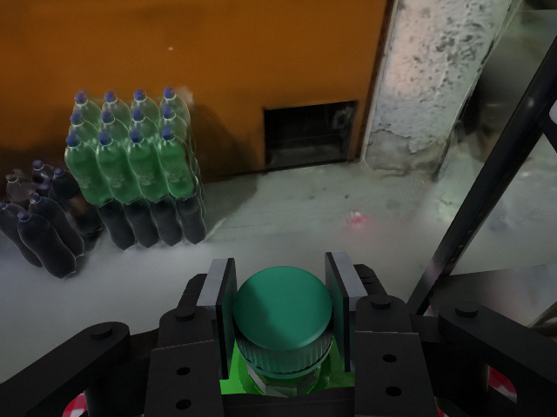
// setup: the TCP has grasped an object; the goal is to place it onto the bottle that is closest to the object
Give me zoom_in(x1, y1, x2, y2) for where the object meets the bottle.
zoom_in(180, 227, 370, 417)
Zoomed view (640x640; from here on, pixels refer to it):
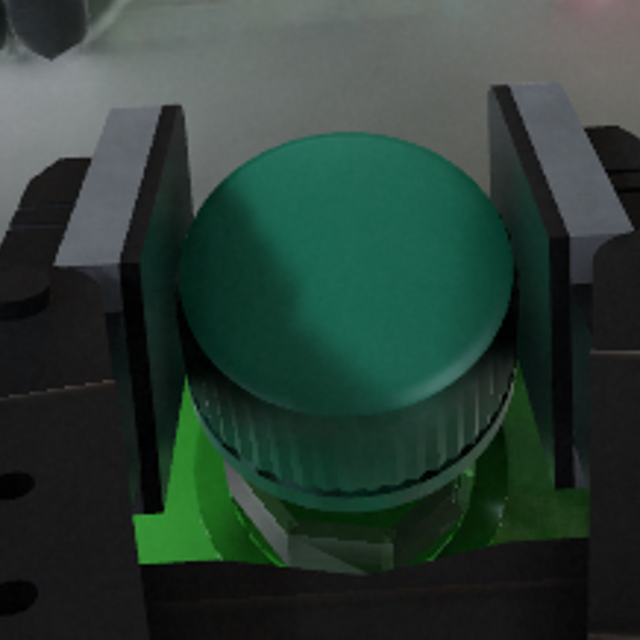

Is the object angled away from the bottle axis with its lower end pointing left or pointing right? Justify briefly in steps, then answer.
Lower end at (350, 355)
10 mm back along its center line: (347, 298)
If it were straight, that would be at (351, 313)
The difference has a component of 4.1 px left
At about 10.98 px/mm, that's 4.1 / 10.98 = 0.4 mm
Its back end leans asin(0.4 / 10) = 2° that way, so its lower end points right
=> Right

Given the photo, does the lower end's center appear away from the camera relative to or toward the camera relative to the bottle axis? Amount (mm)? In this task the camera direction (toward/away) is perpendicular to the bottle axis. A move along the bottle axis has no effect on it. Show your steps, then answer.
Lower end at (350, 355), bottle at (352, 411)
Gap along the axis ≈ 5.3 mm
Pushed straight on, it lands at (350, 375)
Its miss has a component of 36.4 px away from the camera
Scale that way ≈ 9.95 px/mm
Offset = 36.4 / 9.95 = 3.7 mm
=> 3.7 mm away

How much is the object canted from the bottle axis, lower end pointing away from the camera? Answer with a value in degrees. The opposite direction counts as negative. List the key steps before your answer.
Lower end at (350, 355)
10 mm back along its center line: (347, 298)
If it were straight, that would be at (351, 313)
The difference has a component of 15.8 px away from the camera
At about 10.34 px/mm, that's 15.8 / 10.34 = 1.5 mm
Its back end leans asin(1.5 / 10) = 9° that way, so its lower end points toward the camera
=> -9
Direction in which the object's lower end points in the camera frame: [0.04, 0.71, 0.70]
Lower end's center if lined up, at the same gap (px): (352, 392)
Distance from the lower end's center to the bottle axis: 3.7 mm
